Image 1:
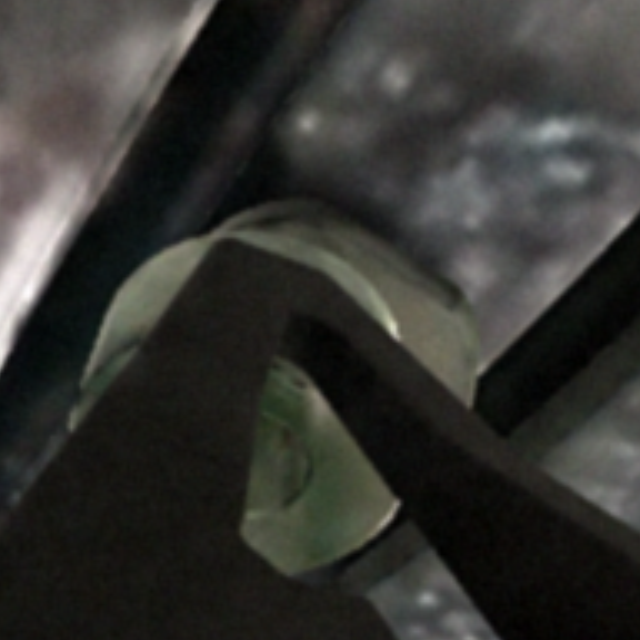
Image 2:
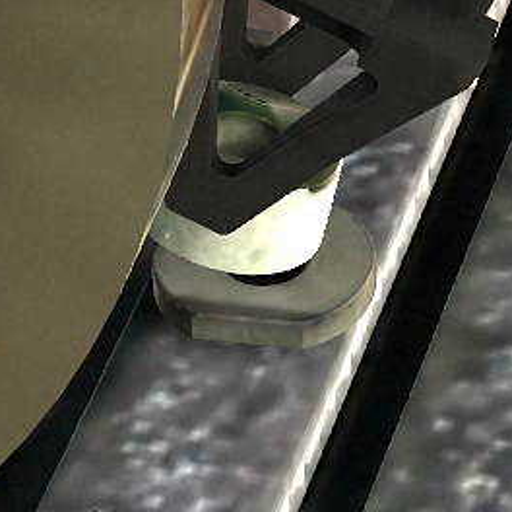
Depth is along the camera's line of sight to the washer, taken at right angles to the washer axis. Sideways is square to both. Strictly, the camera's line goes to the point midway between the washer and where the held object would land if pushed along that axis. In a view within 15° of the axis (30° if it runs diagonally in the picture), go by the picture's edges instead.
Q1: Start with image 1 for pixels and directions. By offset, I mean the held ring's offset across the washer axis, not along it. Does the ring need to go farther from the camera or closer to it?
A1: Farther from the camera, by 2.0 mm.

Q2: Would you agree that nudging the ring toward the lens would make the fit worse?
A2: Yes

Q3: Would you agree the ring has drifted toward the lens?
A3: Yes

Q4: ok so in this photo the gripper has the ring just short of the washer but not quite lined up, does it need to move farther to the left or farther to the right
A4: farther to the right

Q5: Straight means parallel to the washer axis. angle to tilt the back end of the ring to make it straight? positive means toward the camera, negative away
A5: -6°

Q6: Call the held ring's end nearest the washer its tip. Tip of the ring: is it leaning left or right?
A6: Left.

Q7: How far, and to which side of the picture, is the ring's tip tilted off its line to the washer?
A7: 14° to the left

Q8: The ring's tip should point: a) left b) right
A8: b
